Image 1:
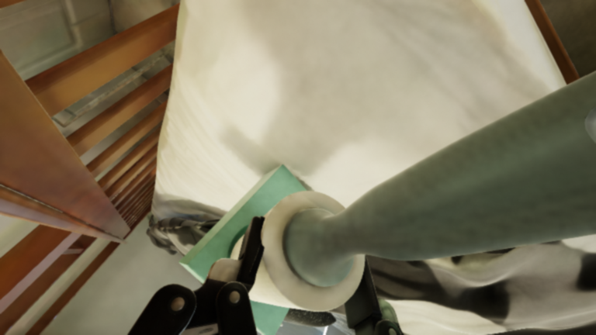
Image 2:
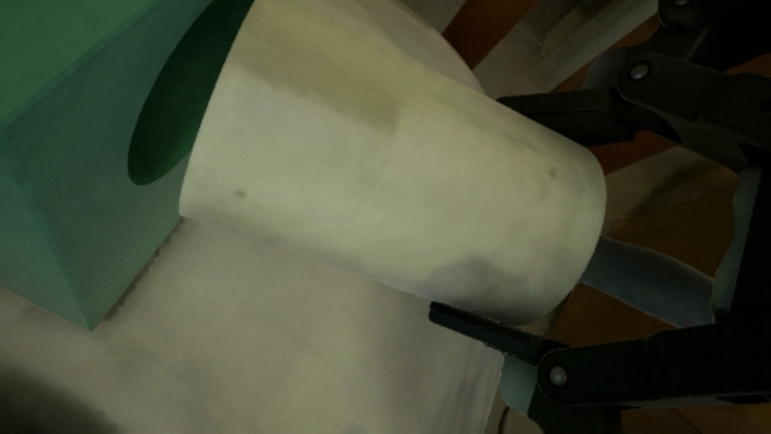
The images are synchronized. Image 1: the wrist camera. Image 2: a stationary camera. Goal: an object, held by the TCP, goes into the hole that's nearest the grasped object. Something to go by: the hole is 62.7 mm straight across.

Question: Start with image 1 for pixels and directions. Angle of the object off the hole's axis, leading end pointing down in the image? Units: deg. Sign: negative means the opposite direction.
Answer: 7
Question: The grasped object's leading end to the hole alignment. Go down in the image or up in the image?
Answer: up
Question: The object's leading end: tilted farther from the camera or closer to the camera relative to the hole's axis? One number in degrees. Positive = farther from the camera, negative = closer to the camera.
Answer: 10
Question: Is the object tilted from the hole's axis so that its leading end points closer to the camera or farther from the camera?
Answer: farther
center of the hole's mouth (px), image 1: (260, 255)
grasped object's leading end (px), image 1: (264, 262)
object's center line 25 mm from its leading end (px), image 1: (273, 259)
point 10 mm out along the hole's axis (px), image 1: (265, 256)
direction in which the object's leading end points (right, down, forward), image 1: [-0.41, 0.44, 0.80]
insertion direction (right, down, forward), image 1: [-0.55, 0.29, 0.78]
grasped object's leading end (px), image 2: (224, 103)
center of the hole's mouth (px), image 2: (203, 86)
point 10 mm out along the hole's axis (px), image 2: (237, 106)
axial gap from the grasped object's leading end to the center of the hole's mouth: 7.9 mm
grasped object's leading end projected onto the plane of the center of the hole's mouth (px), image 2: (196, 86)
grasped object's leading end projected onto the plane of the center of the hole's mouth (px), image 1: (261, 261)
